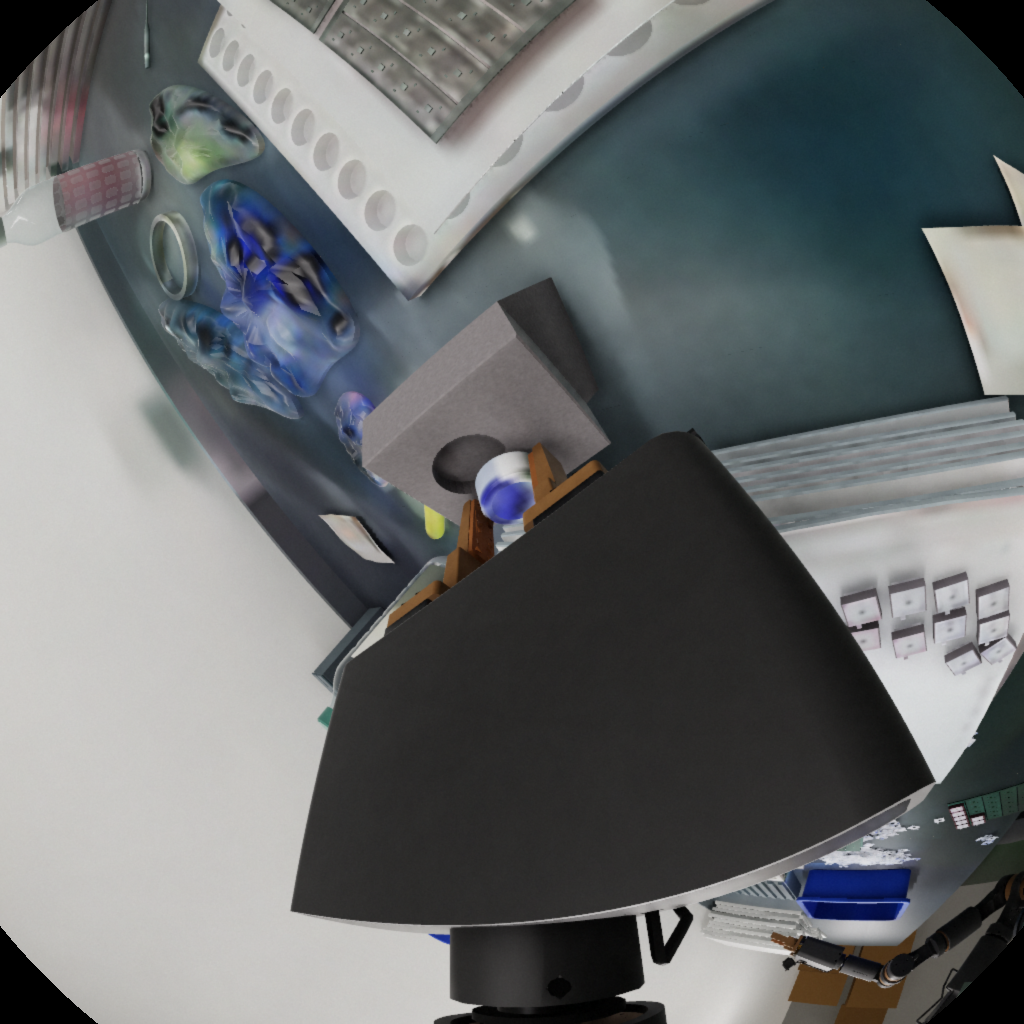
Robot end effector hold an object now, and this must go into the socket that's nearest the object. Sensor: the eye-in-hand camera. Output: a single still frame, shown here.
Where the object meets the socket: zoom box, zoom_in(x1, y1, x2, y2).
zoom_in(390, 370, 640, 620)
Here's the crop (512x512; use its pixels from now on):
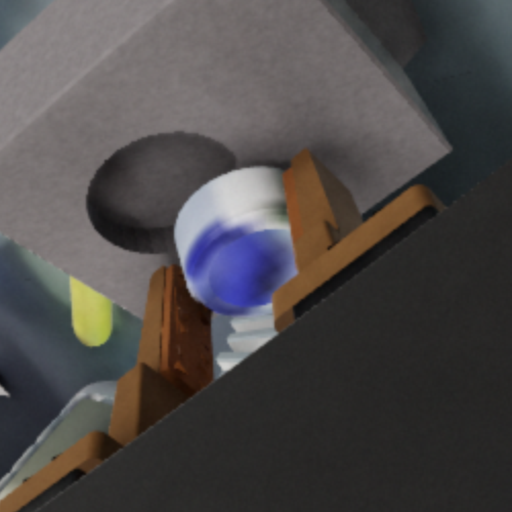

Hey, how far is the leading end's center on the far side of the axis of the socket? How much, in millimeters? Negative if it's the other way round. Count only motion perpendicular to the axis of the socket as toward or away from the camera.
12

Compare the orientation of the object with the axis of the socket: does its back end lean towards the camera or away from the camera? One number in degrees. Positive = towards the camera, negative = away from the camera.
0

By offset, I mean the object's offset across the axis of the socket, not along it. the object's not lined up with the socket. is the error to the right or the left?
to the right

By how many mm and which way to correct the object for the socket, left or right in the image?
14 mm left
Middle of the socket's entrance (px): (166, 196)
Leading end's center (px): (246, 223)
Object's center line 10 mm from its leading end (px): (258, 257)
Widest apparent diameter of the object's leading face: 147 px
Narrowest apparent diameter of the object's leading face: 102 px
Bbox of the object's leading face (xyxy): [174, 166, 317, 275]
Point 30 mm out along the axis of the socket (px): (195, 304)
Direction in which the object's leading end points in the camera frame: [-0.24, -0.73, 0.64]
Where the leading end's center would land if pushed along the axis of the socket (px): (243, 215)
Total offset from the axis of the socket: 19 mm
